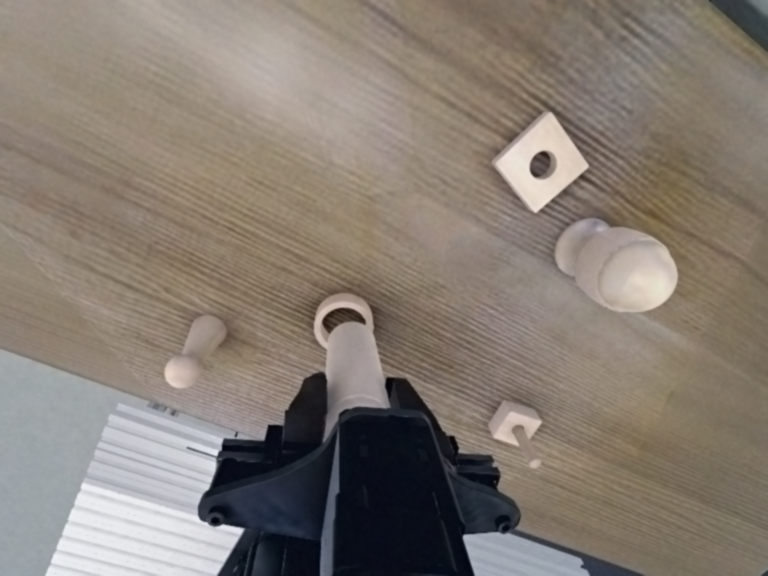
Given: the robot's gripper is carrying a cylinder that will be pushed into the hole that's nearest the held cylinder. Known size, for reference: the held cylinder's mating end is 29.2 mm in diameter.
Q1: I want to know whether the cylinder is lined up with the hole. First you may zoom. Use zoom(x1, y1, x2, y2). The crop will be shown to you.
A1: zoom(240, 270, 480, 510)
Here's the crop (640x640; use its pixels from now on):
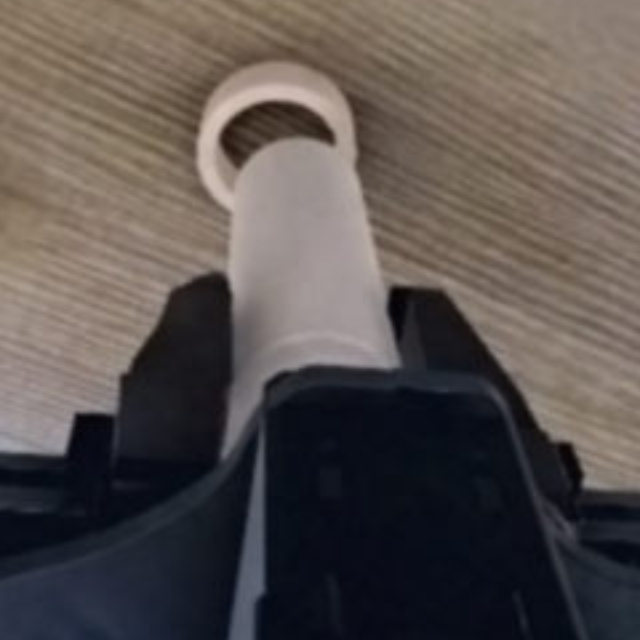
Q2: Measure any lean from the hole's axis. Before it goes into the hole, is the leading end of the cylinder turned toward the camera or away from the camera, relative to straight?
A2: away
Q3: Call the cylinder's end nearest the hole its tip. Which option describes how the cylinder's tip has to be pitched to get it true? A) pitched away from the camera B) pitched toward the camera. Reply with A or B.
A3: B
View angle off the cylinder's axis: 23°
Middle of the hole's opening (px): (277,156)
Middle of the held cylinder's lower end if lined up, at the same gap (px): (275,218)
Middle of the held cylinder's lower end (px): (297,196)
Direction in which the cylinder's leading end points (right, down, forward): [-0.10, -0.26, 0.96]
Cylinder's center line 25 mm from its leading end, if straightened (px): (298,257)
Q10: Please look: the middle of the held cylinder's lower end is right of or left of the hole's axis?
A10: Right
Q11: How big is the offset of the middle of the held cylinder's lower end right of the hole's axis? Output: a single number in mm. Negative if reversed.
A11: 5
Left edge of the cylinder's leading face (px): (233,198)
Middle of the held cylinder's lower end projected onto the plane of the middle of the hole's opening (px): (296,136)
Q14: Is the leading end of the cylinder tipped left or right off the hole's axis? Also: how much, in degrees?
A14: 1° left
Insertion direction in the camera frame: [-0.08, -0.39, 0.92]
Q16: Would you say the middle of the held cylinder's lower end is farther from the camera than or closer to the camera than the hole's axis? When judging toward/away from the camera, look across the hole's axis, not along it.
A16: Closer
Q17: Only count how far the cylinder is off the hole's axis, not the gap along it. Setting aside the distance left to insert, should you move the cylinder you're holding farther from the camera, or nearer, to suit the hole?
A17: Farther
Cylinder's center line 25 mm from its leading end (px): (301,243)
